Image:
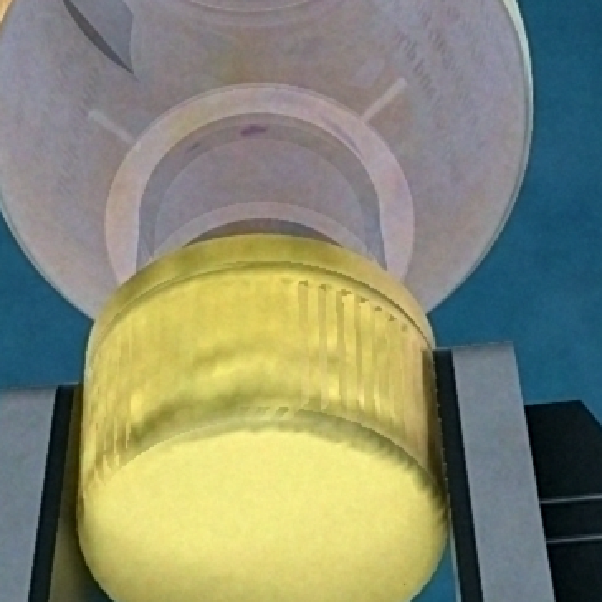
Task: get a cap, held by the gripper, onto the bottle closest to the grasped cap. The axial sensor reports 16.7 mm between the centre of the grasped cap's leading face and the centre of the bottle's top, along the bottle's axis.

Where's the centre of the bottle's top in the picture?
(262, 320)
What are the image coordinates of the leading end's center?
(261, 367)
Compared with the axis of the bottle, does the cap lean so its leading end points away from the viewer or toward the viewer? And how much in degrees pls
14° toward
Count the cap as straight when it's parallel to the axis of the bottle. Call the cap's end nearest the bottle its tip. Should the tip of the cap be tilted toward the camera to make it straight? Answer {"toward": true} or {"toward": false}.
{"toward": false}
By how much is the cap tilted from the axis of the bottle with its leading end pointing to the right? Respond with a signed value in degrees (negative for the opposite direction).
0
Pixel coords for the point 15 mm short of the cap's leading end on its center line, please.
(262, 495)
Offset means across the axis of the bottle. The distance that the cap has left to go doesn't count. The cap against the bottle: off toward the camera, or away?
toward the camera
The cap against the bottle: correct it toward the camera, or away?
away
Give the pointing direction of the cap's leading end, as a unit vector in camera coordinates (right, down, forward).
[-0.01, -0.64, 0.76]
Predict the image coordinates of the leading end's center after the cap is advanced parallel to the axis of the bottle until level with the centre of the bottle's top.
(261, 279)
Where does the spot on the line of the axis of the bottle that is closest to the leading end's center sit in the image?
(262, 411)
